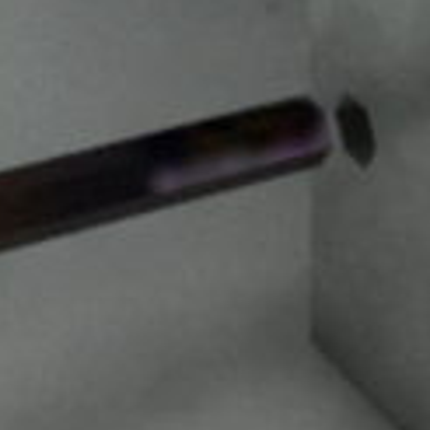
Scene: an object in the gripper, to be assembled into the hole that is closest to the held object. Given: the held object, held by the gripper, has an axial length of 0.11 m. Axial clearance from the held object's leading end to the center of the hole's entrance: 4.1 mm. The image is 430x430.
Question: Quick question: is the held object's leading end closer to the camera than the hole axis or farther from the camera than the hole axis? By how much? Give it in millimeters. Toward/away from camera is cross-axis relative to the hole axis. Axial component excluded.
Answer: Closer, 1.3 mm

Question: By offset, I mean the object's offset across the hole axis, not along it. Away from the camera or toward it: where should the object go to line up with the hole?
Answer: Away from it

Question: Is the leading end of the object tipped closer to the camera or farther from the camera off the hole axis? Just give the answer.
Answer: Farther

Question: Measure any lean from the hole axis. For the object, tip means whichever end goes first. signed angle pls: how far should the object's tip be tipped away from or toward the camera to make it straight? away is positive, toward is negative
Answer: -3°

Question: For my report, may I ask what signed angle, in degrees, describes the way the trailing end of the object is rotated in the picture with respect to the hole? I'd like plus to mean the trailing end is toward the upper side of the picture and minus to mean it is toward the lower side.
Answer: +3°

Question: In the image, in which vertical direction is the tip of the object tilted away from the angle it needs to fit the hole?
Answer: Down
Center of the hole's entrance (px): (355, 130)
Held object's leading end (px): (313, 129)
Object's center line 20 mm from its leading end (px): (82, 190)
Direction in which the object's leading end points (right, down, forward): [0.83, -0.34, 0.44]
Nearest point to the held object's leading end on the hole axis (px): (311, 145)
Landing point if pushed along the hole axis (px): (358, 115)
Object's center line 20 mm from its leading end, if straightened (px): (82, 206)
